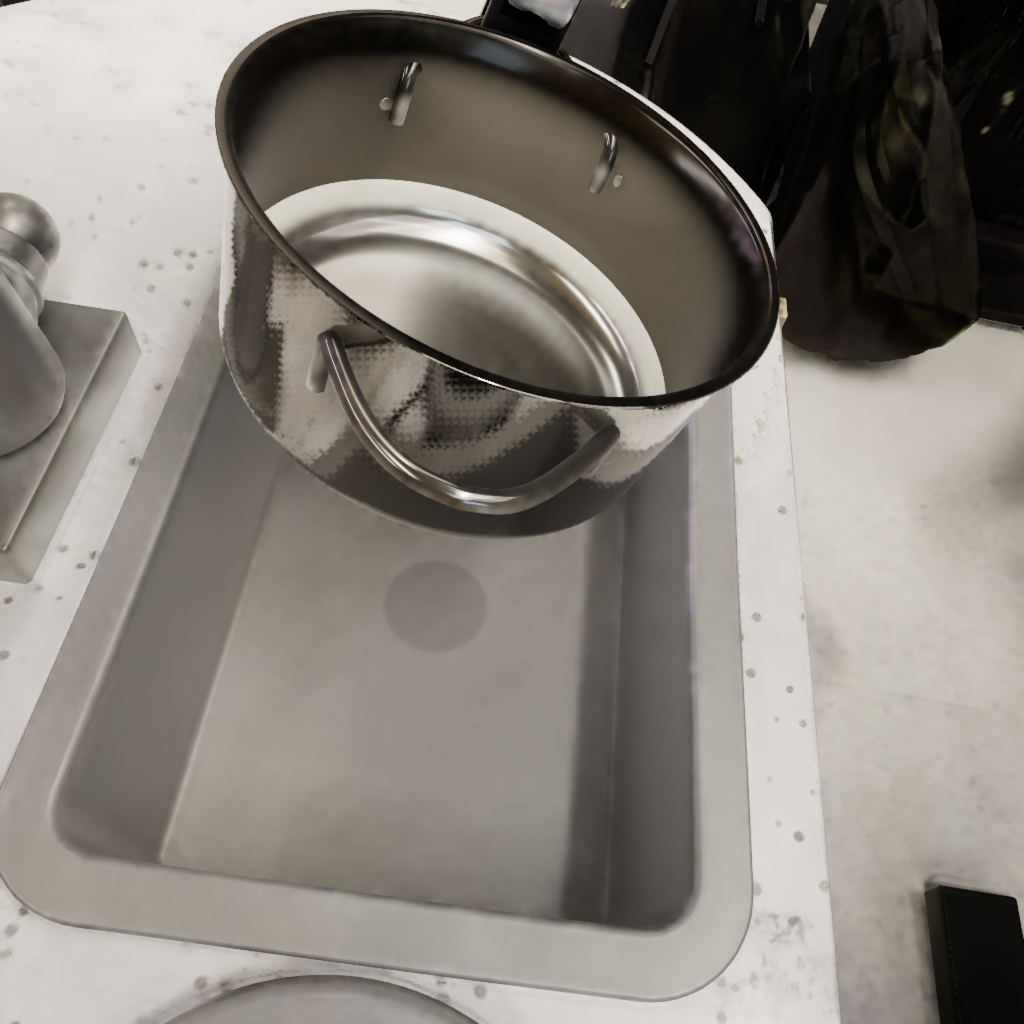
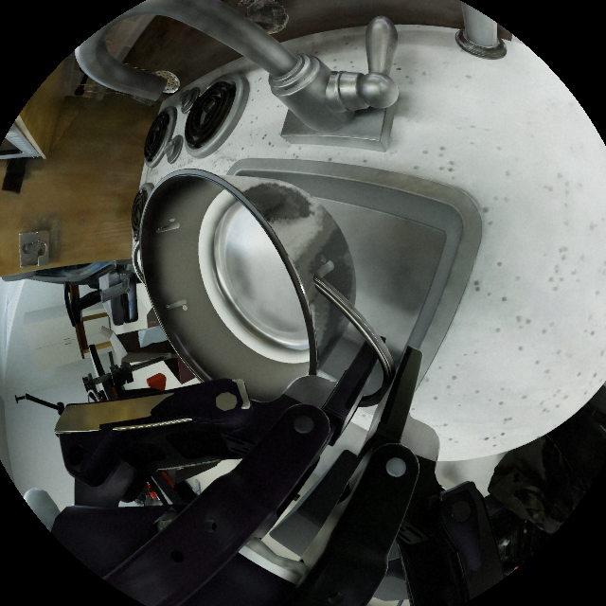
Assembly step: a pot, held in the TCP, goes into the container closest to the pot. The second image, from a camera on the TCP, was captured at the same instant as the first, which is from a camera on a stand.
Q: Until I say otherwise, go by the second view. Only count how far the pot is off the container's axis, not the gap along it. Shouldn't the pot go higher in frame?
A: Yes
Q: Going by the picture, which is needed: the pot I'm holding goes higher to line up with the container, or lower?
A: higher
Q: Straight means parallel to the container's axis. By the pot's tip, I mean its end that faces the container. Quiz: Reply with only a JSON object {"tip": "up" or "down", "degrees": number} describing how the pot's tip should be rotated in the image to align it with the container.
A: {"tip": "down", "degrees": 14}
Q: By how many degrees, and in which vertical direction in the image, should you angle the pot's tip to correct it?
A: 14° down
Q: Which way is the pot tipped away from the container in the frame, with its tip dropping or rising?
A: rising
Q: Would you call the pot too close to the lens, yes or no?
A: Yes
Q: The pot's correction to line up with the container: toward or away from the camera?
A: Away
